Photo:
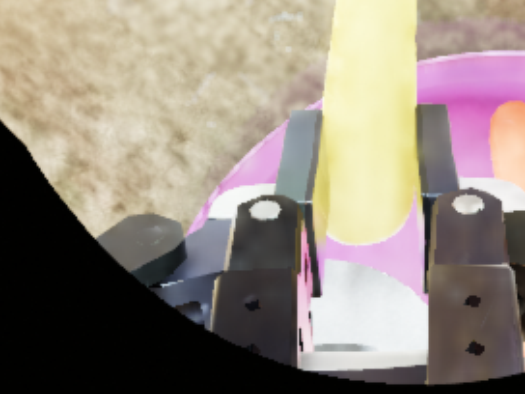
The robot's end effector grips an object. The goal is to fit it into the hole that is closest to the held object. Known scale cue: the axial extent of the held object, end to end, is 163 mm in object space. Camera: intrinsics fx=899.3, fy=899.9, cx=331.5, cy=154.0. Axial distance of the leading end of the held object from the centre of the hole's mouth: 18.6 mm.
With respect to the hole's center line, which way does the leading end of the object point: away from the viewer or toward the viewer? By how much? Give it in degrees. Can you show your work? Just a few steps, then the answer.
Leading end at (362, 242)
50 mm back along its center line: (364, 71)
If it were straight, that would be at (382, 79)
The difference has a component of 6.8 px away from the viewer
At about 3.29 px/mm, that's 6.8 / 3.29 = 2.1 mm
Its tail end leans asin(2.1 / 50) = 2° that way, so its leading end points toward the viewer
=> Toward, 2°
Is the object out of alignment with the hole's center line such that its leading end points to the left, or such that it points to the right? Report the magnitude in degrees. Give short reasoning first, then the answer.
Leading end at (362, 242)
50 mm back along its center line: (364, 71)
If it were straight, that would be at (382, 79)
The difference has a component of 18.5 px to the left
At about 5.11 px/mm, that's 18.5 / 5.11 = 3.6 mm
Its tail end leans asin(3.6 / 50) = 4° that way, so its leading end points to the right
=> Right, 4°
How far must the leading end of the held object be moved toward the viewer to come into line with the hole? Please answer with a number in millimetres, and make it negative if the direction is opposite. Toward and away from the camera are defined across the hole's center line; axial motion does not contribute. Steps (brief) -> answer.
Leading end at (362, 242), hole at (329, 355)
Gap along the axis ≈ 18.6 mm
Pushed straight in, it lands at (357, 290)
Its miss has a component of 67.8 px away from the viewer
Scale that way ≈ 3.48 px/mm
Offset = 67.8 / 3.48 = 19.5 mm
=> 19.5
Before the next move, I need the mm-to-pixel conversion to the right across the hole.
4.3
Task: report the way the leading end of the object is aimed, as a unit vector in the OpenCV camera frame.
[0.02, 0.74, 0.67]
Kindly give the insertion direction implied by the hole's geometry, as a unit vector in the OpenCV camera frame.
[-0.05, 0.70, 0.71]
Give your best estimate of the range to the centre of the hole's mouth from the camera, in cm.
21.5 cm
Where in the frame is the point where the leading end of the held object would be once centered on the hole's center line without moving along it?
(333, 309)
